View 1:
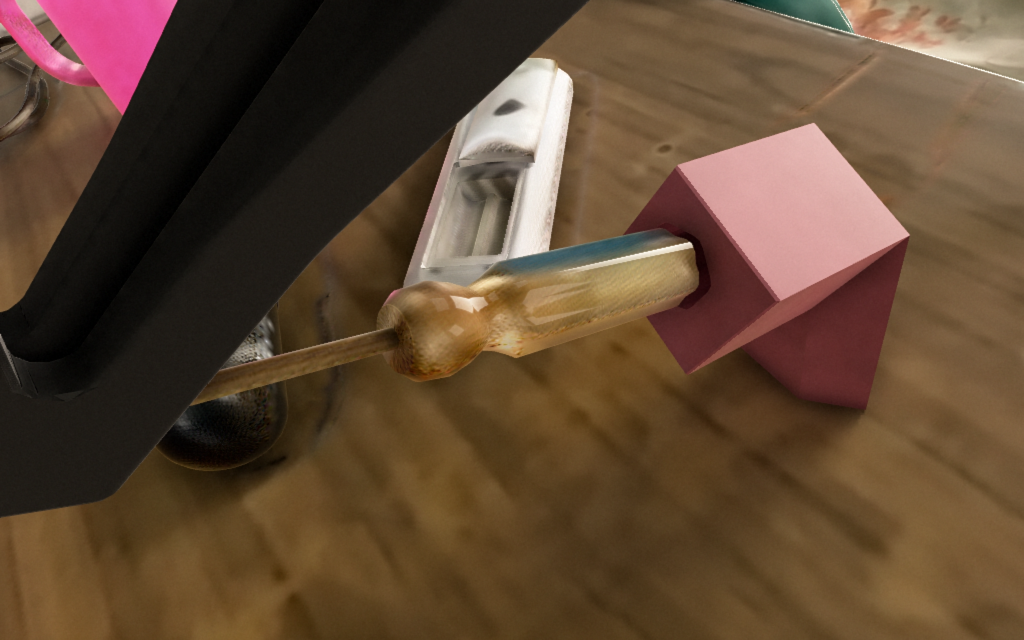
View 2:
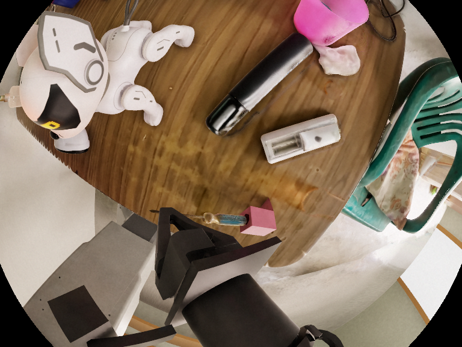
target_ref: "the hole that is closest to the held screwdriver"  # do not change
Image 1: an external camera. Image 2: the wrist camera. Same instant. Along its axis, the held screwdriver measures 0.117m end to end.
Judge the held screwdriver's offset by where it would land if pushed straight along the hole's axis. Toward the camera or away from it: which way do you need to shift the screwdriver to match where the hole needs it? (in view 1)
Away

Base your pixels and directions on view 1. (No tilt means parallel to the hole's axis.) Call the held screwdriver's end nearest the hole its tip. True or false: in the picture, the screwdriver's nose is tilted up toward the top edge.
False

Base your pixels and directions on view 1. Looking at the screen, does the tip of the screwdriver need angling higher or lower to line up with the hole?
Higher

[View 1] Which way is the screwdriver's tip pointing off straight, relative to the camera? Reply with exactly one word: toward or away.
away
